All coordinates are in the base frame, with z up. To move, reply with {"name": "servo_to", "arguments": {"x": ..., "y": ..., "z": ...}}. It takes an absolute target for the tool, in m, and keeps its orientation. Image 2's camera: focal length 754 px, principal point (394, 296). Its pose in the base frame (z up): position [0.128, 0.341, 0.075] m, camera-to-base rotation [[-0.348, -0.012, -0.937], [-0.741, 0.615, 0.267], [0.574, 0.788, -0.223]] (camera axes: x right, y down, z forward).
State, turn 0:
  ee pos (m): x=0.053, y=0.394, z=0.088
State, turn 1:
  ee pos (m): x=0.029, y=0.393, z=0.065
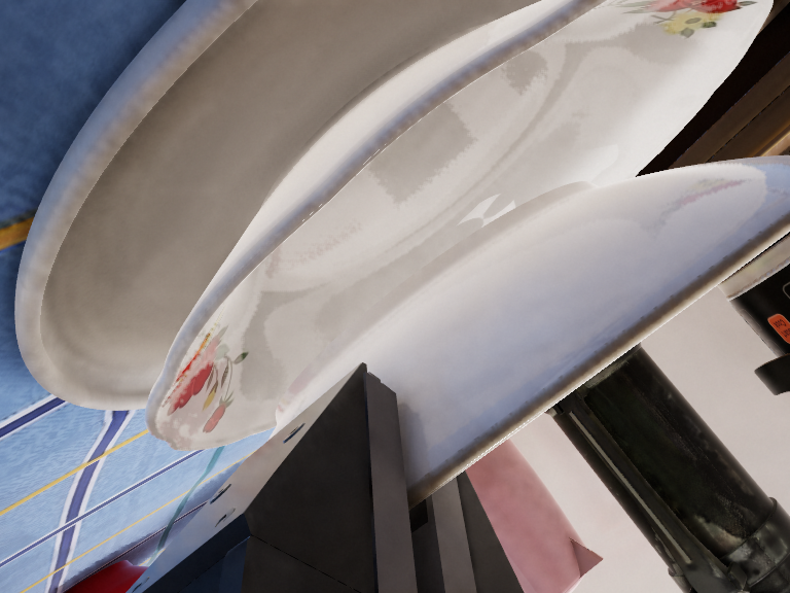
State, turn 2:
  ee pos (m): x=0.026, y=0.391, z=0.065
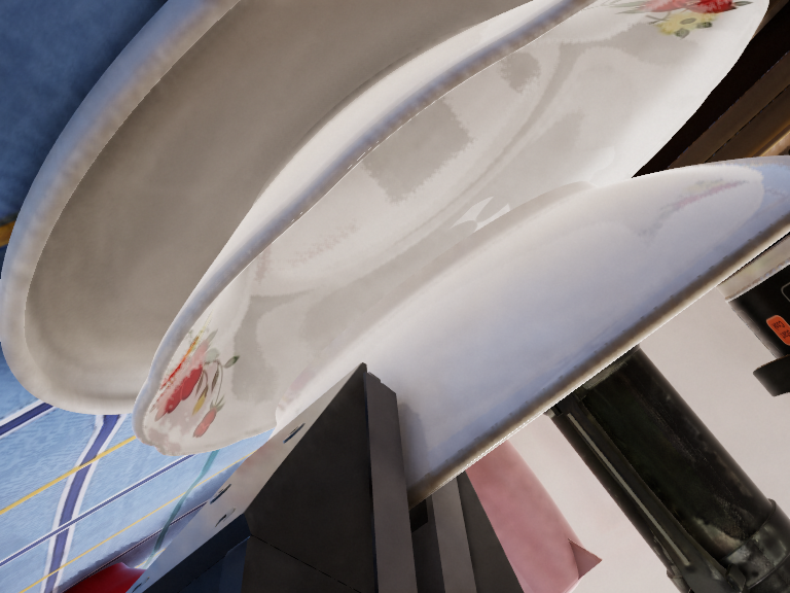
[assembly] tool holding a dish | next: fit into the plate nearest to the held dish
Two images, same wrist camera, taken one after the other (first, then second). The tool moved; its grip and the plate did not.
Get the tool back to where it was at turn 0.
{"name": "servo_to", "arguments": {"x": 0.053, "y": 0.394, "z": 0.088}}

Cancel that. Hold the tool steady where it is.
{"name": "servo_to", "arguments": {"x": 0.026, "y": 0.391, "z": 0.065}}
